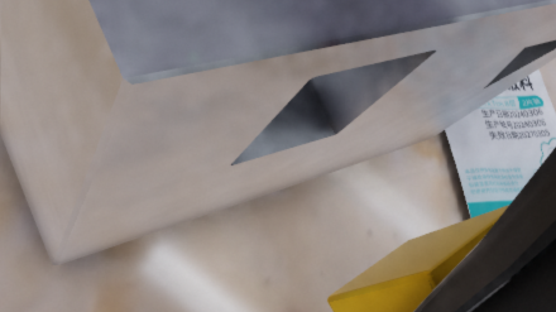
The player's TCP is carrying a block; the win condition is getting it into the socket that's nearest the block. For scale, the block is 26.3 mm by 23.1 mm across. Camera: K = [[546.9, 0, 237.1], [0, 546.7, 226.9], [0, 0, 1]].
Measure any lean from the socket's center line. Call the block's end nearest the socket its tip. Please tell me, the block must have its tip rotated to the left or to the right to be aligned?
To the right.

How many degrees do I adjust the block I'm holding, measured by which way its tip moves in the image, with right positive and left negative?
4.0°

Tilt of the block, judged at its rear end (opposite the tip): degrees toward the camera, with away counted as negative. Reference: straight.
-7.5°

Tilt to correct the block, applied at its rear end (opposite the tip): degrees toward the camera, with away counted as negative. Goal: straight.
7.5°

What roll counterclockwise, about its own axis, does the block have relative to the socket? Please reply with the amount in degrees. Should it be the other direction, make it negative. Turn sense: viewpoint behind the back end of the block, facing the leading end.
1.8
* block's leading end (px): (416, 252)
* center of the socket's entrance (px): (326, 111)
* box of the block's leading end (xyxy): [323, 198, 523, 298]
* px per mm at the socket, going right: 6.0
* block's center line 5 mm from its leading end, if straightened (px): (430, 280)
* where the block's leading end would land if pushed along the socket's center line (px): (341, 103)
